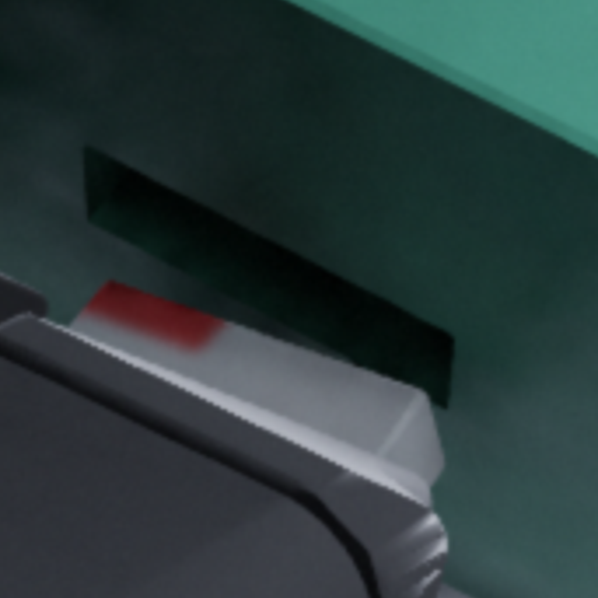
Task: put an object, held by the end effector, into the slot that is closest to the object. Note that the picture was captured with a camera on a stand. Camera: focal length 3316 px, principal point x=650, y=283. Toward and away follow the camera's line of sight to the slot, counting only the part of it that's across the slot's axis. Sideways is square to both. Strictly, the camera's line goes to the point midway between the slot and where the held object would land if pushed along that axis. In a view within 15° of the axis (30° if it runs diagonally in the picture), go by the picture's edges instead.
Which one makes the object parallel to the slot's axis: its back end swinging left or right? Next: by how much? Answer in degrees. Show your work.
Leading end at x=276, y=367
10 mm back along its center line: x=188, y=476
If it were straight, that would be at x=190, y=478
The difference has a component of 3.0 px left
At about 15.86 px/mm, that's 3.0 / 15.86 = 0.2 mm
Its back end leans asin(0.2 / 10) = 1° that way, so its leading end points right
Answer: Right, 1°
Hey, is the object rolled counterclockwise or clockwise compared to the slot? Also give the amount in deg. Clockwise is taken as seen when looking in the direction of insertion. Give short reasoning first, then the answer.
Across its leading end, its midline runs from x=120, y=311 to x=439, y=425
Matched to the slot, that would run from x=113, y=278 to x=442, y=457
So it's rolled about 16° counterclockwise
Answer: Counterclockwise, 16°
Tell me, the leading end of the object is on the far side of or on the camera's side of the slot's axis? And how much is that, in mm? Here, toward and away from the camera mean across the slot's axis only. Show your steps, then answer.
Leading end at x=276, y=367, slot at x=265, y=276
Gap along the axis ≈ 2.8 mm
Pushed straight in, it lands at x=299, y=336
Its miss has a component of 26.9 px away from the camera
Scale that way ≈ 7.43 px/mm
Offset = 26.9 / 7.43 = 3.6 mm
Answer: Far side, 3.6 mm
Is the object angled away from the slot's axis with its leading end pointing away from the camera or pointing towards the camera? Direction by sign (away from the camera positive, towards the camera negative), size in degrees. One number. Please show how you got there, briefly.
Leading end at x=276, y=367
10 mm back along its center line: x=188, y=476
If it were straight, that would be at x=190, y=478
The difference has a component of 0.8 px towards the camera
At about 6.85 px/mm, that's 0.8 / 6.85 = 0.1 mm
Its back end leans asin(0.1 / 10) = 1° that way, so its leading end points away from the camera
Answer: +1
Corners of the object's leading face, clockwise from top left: x=107, y=275, x=430, y=389, x=449, y=461, x=132, y=346
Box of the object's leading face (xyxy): [107, 275, 449, 461]
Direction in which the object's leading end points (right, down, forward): [0.49, -0.68, 0.55]
